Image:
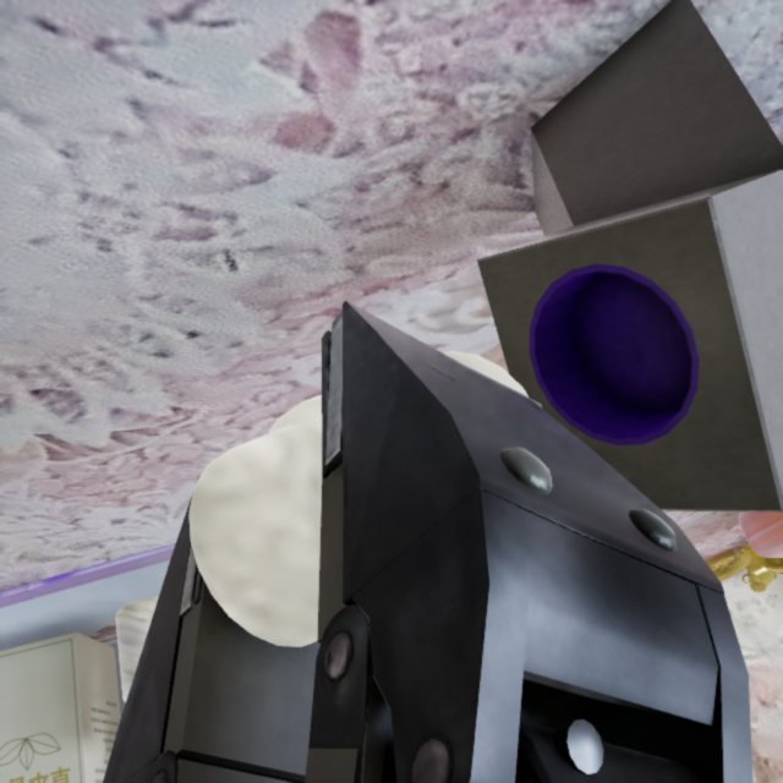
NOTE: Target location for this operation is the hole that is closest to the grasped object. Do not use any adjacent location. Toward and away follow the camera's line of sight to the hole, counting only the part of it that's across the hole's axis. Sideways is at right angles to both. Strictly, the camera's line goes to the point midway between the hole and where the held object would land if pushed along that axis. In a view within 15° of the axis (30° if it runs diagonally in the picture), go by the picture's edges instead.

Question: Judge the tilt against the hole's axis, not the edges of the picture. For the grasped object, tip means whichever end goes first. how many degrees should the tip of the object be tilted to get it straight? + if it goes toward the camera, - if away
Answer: +11°
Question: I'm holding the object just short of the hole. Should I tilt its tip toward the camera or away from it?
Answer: Toward the camera.
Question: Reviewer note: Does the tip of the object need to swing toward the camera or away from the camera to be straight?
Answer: The tip needs to swing 11° toward the camera.
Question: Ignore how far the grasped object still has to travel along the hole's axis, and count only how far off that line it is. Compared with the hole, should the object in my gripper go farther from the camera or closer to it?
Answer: It should go closer to the camera.
